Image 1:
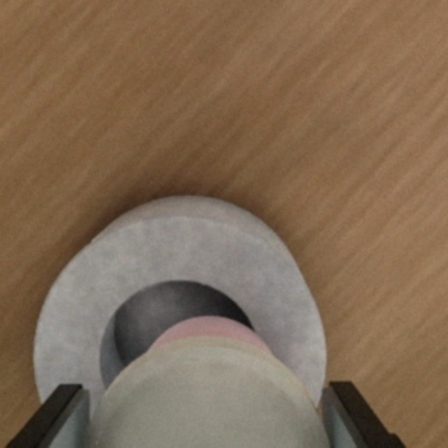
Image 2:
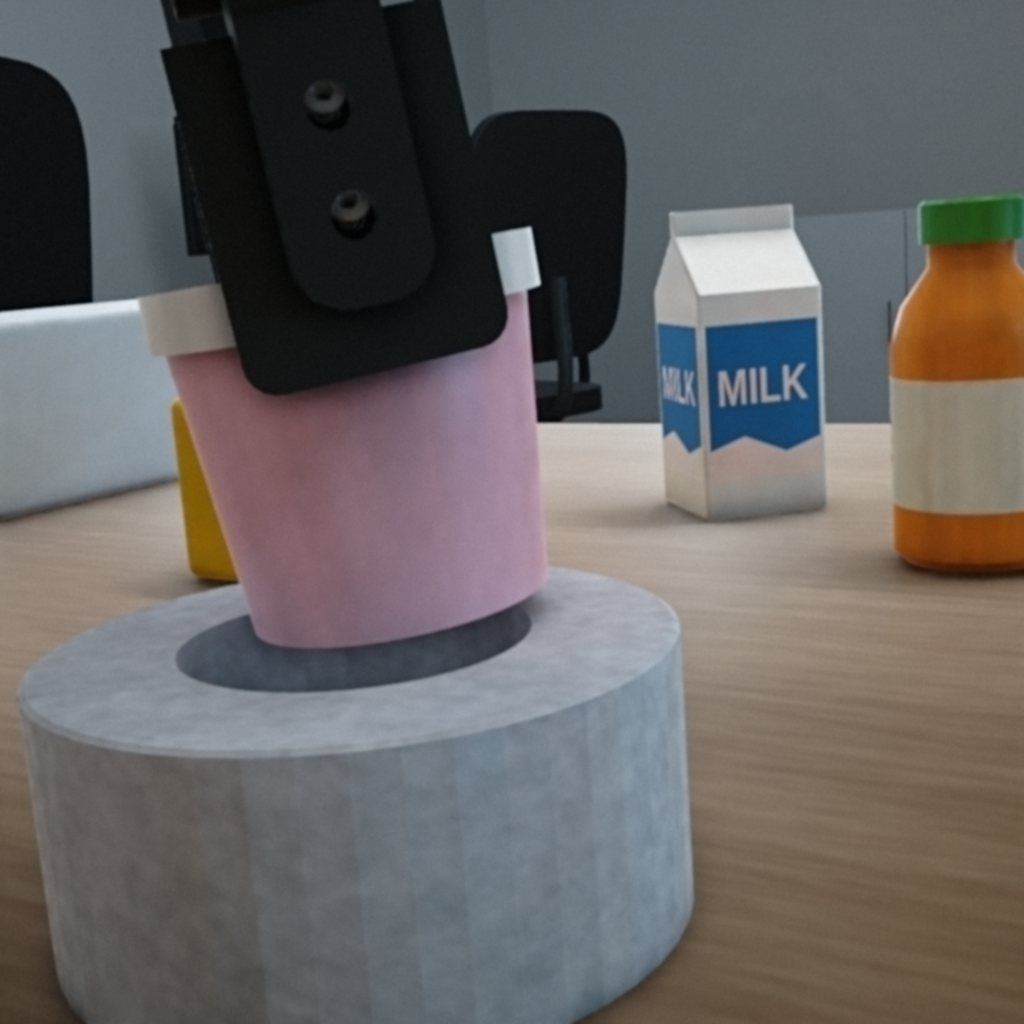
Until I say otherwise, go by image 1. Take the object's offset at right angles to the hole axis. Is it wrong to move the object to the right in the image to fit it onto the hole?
Yes

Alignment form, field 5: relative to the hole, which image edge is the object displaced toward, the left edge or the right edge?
Right edge

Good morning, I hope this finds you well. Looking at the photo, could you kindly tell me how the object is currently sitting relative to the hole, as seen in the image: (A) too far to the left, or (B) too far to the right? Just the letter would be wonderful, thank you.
B

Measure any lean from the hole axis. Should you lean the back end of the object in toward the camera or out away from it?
away

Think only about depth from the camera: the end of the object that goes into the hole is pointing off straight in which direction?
Away from the camera

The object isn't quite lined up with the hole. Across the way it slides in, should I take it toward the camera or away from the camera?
toward

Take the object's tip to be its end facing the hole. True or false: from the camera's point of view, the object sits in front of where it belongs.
False
